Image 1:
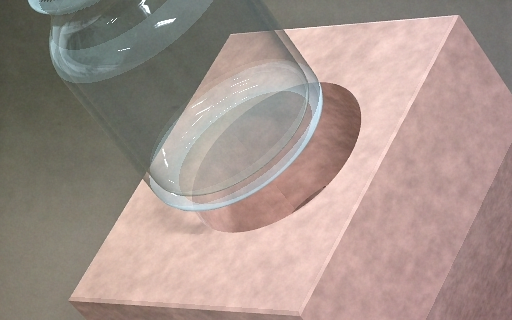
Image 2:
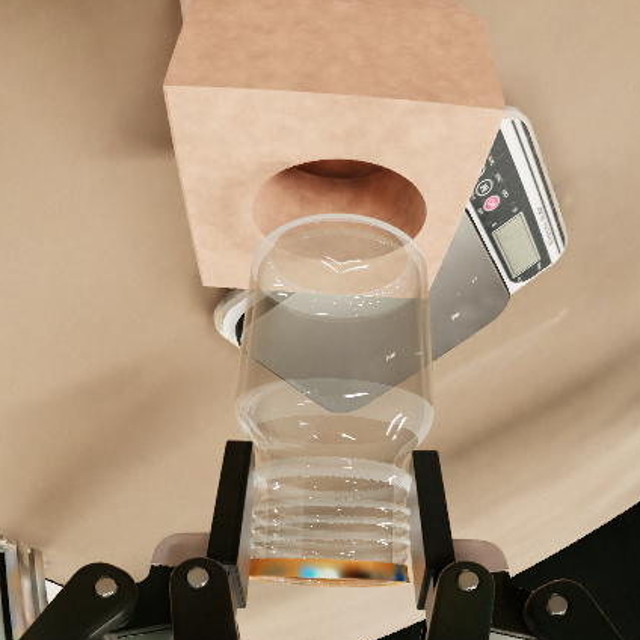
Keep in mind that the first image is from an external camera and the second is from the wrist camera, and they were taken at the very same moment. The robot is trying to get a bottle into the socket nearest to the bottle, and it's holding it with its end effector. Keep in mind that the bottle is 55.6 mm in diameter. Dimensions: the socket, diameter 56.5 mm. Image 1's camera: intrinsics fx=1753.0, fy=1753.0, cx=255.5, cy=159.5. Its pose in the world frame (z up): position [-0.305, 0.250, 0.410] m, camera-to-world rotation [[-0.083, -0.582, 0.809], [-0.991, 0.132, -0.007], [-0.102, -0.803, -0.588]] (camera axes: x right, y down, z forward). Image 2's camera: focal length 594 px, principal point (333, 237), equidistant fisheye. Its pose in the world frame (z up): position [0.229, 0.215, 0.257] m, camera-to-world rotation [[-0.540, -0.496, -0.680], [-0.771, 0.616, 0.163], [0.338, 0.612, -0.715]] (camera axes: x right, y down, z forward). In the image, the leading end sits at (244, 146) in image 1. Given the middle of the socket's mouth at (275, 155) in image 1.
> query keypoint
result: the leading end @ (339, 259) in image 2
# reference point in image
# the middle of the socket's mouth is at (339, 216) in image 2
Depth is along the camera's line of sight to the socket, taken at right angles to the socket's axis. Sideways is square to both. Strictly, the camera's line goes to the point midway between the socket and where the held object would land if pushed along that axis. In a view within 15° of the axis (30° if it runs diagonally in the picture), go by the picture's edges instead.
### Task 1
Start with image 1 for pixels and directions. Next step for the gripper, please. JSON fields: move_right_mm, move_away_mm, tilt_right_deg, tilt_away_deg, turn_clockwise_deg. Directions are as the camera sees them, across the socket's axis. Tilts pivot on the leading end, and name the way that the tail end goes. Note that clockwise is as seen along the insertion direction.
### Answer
{"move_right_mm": 5.1, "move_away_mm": 4.9, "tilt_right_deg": -1, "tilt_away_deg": -3, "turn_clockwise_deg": 0}
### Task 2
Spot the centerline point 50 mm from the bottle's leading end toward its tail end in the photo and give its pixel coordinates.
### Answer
(146, 16)
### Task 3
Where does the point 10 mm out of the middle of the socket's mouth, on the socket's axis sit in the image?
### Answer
(256, 132)
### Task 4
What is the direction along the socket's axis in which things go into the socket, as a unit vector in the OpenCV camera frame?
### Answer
[0.53, 0.65, 0.55]
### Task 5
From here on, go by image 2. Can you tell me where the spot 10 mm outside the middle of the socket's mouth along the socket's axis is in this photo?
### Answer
(338, 242)
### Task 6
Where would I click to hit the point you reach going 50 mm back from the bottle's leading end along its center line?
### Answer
(334, 406)
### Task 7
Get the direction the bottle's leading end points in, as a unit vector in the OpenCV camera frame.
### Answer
[0.04, -0.80, 0.59]
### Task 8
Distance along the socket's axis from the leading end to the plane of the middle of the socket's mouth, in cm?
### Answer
1.20 cm
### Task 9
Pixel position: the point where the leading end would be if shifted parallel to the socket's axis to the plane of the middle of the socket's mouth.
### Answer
(340, 228)
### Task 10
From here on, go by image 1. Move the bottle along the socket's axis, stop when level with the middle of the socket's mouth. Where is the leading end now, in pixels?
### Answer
(267, 174)
